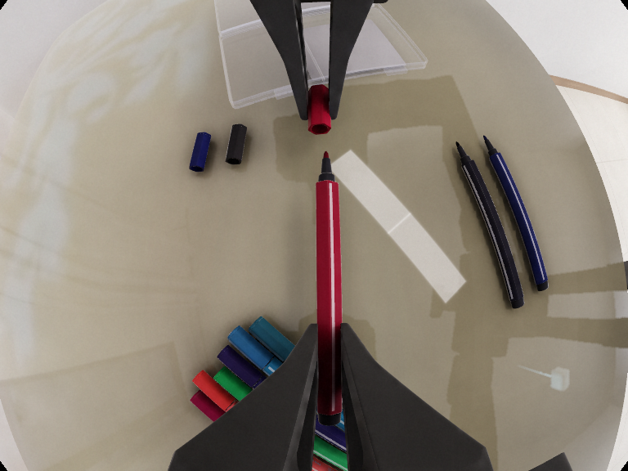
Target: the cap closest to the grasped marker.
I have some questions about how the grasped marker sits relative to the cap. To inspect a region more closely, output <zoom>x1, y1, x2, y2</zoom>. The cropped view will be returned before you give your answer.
<zoom>250, 70, 400, 220</zoom>
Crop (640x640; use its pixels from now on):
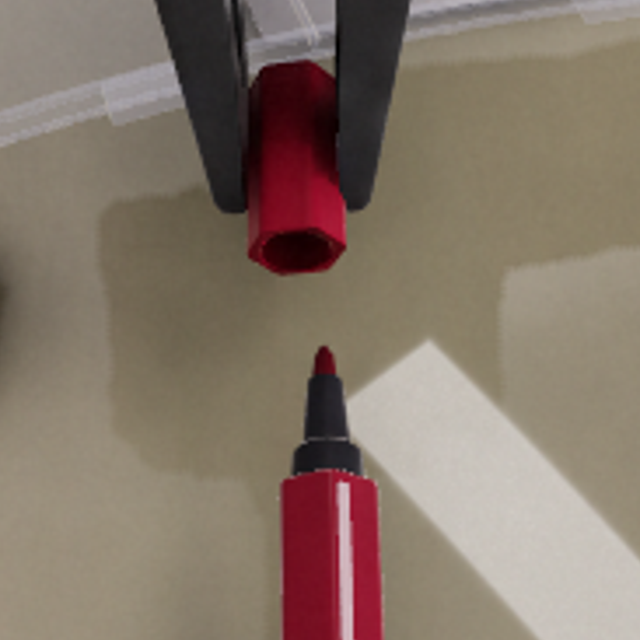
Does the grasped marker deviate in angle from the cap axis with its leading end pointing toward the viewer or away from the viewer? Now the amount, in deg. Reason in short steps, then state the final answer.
If it were straight, the grasped marker would be seen about 62° from end-on
It's seen about 58° from end-on
Its tail end leans 62 - 58 = 4° toward the viewer, so its leading end points away from the viewer
Answer: 4° away
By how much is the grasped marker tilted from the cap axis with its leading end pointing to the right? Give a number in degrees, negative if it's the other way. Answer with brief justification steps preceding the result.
Leading end at [323, 345]
20 mm back along its center line: [328, 512]
If it were straight, that would be at [327, 516]
The difference has a component of 0.9 px to the right
At about 9.77 px/mm, that's 0.9 / 9.77 = 0.1 mm
Its tail end leans asin(0.1 / 20) = 0° that way
Answer: 0
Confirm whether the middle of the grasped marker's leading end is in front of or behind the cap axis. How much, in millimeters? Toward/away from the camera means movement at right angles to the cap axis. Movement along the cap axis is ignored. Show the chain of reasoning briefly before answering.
Leading end at [323, 345], cap at [296, 252]
Gap along the axis ≈ 13.7 mm
Pushed straight in, it lands at [321, 241]
Its miss has a component of 10.1 px toward the viewer
Scale that way ≈ 4.66 px/mm
Offset = 10.1 / 4.66 = 2.2 mm
Answer: 2.2 mm in front
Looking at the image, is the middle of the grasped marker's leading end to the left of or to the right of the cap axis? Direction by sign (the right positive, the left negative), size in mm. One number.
2.8
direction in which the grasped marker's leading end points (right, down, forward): [-0.01, -0.97, 0.23]
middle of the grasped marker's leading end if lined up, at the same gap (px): [298, 354]
